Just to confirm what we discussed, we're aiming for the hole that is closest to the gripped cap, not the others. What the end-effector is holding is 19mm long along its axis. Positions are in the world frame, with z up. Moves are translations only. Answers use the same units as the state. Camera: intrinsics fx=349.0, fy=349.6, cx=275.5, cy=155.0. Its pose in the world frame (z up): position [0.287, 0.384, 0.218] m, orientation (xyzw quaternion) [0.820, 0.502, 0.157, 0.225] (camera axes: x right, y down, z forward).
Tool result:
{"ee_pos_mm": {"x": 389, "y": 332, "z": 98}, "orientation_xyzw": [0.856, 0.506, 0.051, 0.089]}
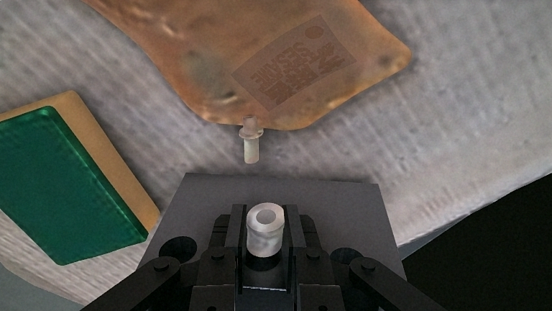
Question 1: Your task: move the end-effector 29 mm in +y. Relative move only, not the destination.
{"x": 0, "y": 29, "z": 0}
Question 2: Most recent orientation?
[0.856, 0.506, 0.051, 0.089]
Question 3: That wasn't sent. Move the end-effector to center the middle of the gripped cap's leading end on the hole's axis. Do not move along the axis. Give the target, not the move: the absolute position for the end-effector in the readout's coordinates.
{"x": 389, "y": 331, "z": 97}
